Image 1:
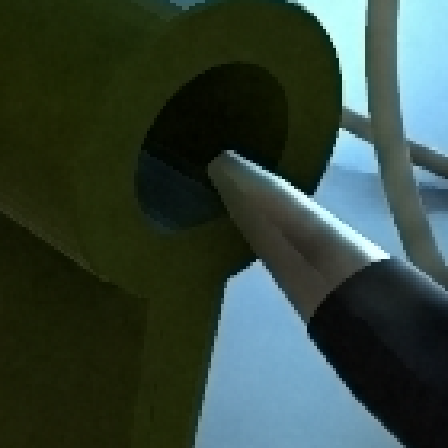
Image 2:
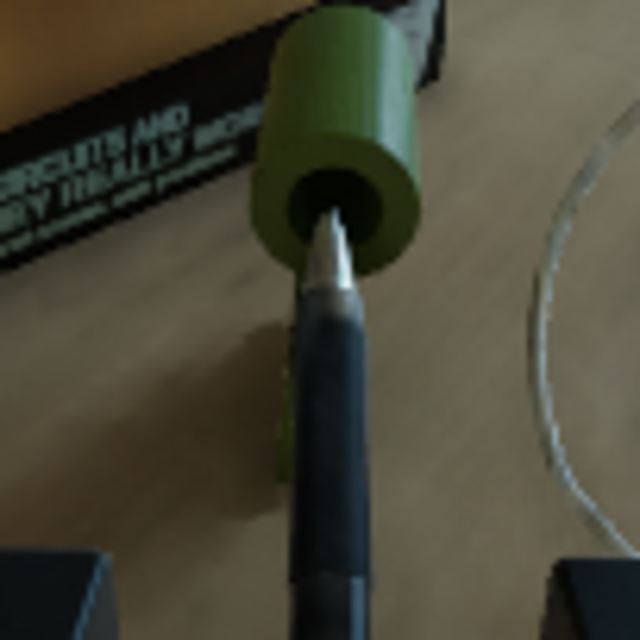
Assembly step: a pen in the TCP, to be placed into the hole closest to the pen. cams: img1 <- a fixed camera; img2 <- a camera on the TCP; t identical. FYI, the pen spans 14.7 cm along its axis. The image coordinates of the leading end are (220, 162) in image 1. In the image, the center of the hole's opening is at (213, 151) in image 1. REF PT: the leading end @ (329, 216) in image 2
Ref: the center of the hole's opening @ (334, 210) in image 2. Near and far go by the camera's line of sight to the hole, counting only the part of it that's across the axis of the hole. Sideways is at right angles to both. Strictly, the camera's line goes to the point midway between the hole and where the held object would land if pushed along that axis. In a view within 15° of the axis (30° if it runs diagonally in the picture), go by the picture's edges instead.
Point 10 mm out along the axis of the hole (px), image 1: (300, 200)
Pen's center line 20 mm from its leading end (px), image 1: (390, 336)
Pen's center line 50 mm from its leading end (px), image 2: (323, 527)
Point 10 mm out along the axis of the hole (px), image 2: (332, 245)
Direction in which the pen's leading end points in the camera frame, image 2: [0.02, -0.68, 0.73]
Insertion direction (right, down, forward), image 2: [0.04, -0.38, 0.92]
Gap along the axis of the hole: 0.17 cm
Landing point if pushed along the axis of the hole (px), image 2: (330, 210)
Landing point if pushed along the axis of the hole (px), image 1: (206, 154)
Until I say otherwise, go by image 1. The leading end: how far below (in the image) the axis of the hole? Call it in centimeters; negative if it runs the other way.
0.05
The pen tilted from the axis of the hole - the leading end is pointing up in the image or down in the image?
Up
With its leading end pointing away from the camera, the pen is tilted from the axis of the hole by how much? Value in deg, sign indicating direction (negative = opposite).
-14
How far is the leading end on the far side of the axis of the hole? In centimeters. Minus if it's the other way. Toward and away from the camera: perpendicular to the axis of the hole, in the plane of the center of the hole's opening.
-0.05
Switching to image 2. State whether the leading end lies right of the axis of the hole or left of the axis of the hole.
Left
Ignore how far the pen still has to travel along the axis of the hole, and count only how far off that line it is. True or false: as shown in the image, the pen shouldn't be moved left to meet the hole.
True
